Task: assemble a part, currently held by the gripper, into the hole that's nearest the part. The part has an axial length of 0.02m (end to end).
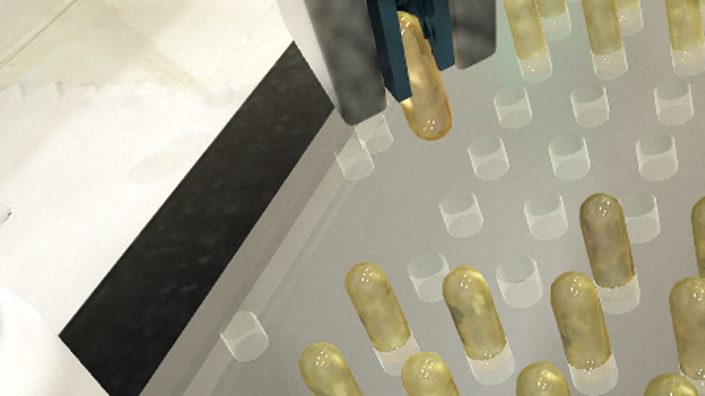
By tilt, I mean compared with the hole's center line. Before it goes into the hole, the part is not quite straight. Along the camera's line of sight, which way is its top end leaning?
Toward the camera
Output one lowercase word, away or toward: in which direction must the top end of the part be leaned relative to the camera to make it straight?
away
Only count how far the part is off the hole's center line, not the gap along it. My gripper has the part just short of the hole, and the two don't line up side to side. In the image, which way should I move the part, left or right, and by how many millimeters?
Right, 4.8 mm
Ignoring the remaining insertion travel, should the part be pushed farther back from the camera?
No.
